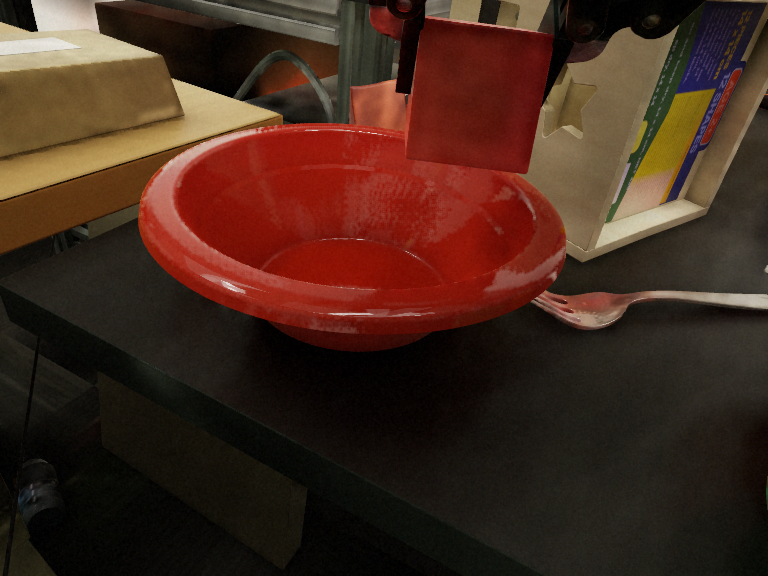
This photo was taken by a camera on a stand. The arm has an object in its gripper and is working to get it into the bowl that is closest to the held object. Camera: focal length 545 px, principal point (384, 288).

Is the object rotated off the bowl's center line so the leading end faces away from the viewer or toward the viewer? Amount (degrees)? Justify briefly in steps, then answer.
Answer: Leading end at (459, 151)
30 mm back along its center line: (474, 73)
If it were straight, that would be at (474, 75)
The difference has a component of 2.4 px away from the viewer
At about 0.64 px/mm, that's 2.4 / 0.64 = 3.8 mm
Its tail end leans asin(3.8 / 30) = 7° that way, so its leading end points toward the viewer
So: toward, 7°
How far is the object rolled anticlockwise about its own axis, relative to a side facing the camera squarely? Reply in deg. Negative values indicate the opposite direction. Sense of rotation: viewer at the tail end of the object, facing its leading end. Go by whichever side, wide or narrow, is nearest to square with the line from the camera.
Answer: 8
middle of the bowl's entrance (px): (360, 189)
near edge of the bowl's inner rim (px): (331, 286)
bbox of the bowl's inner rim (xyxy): [176, 130, 534, 287]
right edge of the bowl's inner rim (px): (534, 212)
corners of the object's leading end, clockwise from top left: (403, 132), (504, 144), (527, 175), (405, 160)
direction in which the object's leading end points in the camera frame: [-0.11, 0.88, 0.46]
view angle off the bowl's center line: 65°
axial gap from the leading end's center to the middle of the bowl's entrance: 21.8 mm
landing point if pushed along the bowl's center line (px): (450, 200)
